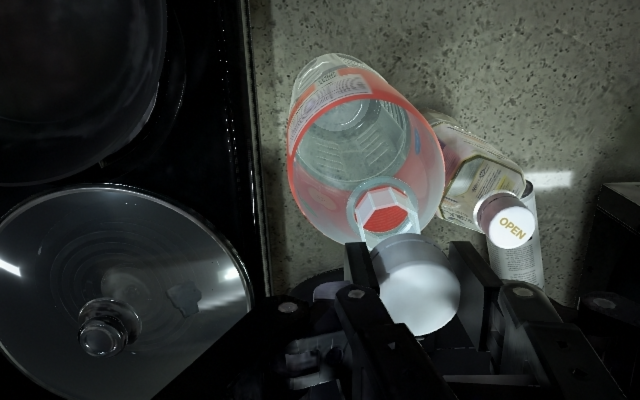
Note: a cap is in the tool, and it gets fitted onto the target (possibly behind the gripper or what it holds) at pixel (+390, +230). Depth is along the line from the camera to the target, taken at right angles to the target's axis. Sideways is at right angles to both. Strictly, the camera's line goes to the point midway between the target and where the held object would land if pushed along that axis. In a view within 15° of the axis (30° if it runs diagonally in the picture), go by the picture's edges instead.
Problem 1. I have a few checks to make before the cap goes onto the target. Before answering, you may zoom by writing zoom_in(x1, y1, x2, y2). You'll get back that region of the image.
zoom_in(280, 180, 470, 370)
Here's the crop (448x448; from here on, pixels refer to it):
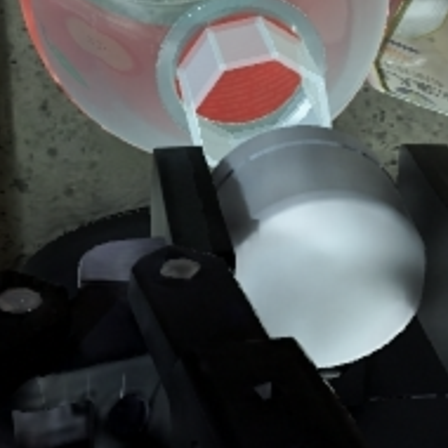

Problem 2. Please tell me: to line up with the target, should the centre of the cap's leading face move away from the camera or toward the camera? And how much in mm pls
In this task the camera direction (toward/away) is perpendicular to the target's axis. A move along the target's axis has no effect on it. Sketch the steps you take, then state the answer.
Leading end at (295, 210), target at (259, 119)
Gap along the axis ≈ 21.4 mm
Pushed straight on, it lands at (270, 147)
Its miss has a component of 29.3 px away from the camera
Scale that way ≈ 5.04 px/mm
Offset = 29.3 / 5.04 = 5.8 mm
=> Toward, 5.8 mm
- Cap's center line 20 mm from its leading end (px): (324, 286)
